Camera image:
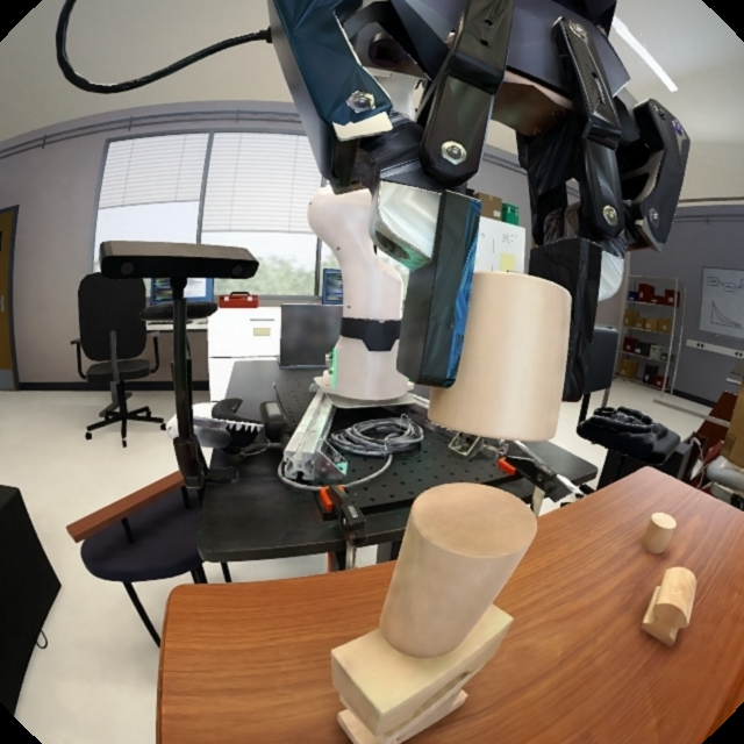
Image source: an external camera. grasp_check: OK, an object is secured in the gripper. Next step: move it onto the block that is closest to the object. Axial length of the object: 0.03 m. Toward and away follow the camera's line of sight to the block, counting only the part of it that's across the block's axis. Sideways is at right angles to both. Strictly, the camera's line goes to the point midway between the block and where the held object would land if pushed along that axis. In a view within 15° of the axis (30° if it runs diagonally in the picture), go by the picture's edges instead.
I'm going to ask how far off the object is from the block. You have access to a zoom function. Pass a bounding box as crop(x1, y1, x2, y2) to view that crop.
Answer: crop(290, 140, 720, 570)
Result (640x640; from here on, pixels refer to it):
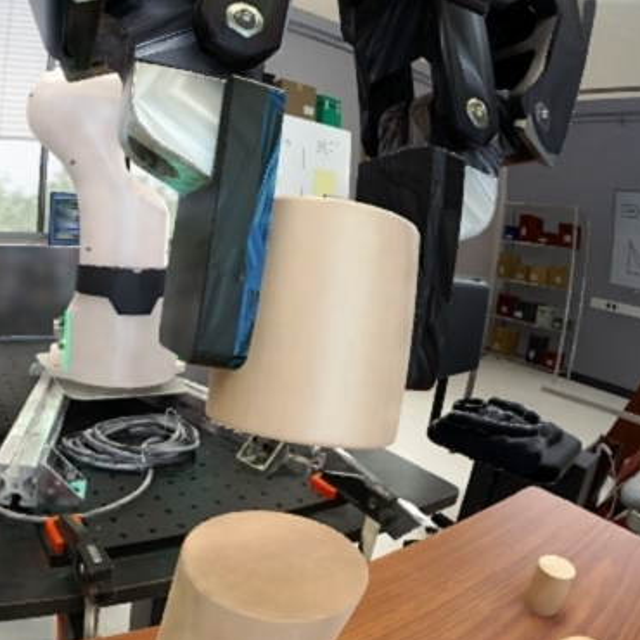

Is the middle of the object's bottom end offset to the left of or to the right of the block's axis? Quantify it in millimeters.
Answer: Left, 0.3 mm

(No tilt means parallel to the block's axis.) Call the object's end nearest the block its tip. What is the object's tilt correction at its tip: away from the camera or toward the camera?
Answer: The tip needs 11° away from the camera.

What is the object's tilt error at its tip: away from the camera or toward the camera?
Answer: The tip is off by 11° toward the camera.

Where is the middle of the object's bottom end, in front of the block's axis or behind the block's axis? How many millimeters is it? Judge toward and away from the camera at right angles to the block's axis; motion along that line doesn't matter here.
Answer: Behind, 0.6 mm
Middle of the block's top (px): (276, 556)
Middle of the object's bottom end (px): (300, 427)
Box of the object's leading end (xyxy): [204, 409, 395, 450]
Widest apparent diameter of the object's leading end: 192 px
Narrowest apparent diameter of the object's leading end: 30 px
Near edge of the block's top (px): (261, 617)
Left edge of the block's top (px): (183, 536)
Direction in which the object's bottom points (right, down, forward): [-0.12, 0.99, 0.04]
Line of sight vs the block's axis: 56°
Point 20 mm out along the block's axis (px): (299, 443)

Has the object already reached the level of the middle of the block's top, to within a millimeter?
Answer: No
